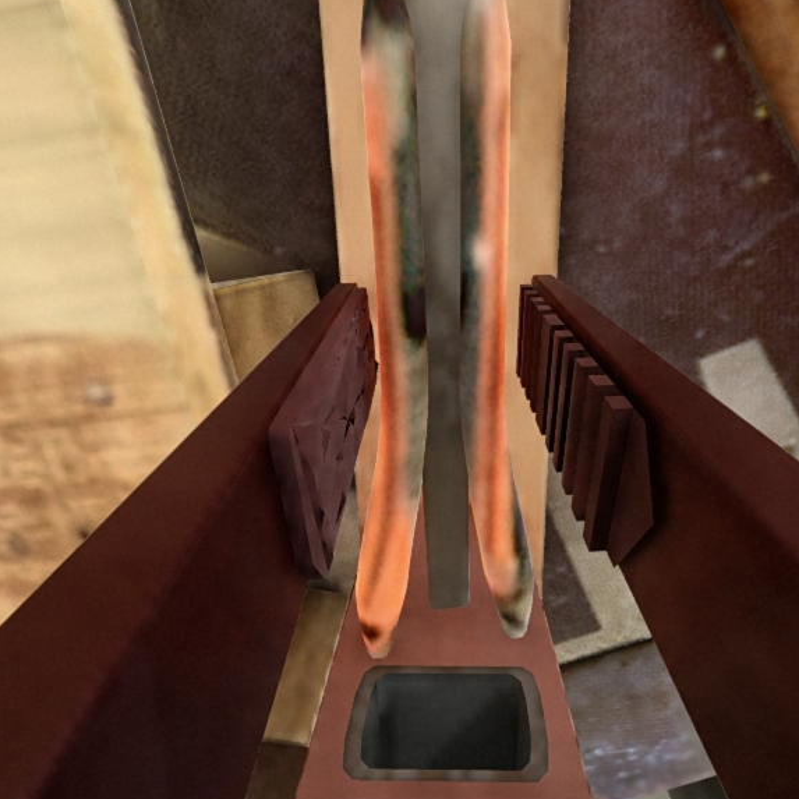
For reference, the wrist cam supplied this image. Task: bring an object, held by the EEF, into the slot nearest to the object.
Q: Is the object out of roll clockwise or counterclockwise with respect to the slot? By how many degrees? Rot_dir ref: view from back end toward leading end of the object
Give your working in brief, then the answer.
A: Across its leading end, its midline runs from (368, 616) to (520, 596)
Matched to the slot, that would run from (369, 606) to (523, 606)
So it's rolled about 7° counterclockwise
Answer: 7° counterclockwise
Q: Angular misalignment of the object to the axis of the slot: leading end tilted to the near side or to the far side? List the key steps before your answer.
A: If it were straight, the object would be seen about 40° from end-on
It's seen about 35° from end-on
Its back end leans 40 - 35 = 5° to the near side, so its leading end points to the far side
Answer: Far side
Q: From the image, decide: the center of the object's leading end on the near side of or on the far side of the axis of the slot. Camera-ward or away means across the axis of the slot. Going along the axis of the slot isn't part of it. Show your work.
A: Leading end at (446, 606), slot at (446, 716)
Gap along the axis ≈ 29.3 mm
Pushed straight in, it lands at (447, 697)
Its miss has a component of 19.2 px to the far side
Scale that way ≈ 4.84 px/mm
Offset = 19.2 / 4.84 = 4.0 mm
Answer: Far side
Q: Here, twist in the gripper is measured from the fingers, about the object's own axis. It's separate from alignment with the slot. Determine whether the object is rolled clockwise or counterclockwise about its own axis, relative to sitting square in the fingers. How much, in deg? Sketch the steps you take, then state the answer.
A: Across its leading end, its midline runs from (368, 616) to (520, 596)
Square in the fingers, that would run from (369, 609) to (522, 603)
So it's rolled about 5° counterclockwise
Answer: 5° counterclockwise
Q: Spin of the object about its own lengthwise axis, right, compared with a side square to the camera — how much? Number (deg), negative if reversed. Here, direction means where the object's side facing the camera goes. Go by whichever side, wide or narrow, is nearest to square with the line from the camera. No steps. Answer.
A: 6
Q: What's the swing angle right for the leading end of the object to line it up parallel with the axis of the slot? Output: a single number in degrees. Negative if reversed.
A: 0
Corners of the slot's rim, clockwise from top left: (372, 672), (521, 674), (537, 771), (356, 768)
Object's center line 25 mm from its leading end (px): (444, 525)
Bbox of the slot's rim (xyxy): [356, 672, 537, 771]
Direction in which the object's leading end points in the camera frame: [0.02, 0.96, 0.29]
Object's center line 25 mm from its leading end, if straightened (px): (445, 517)
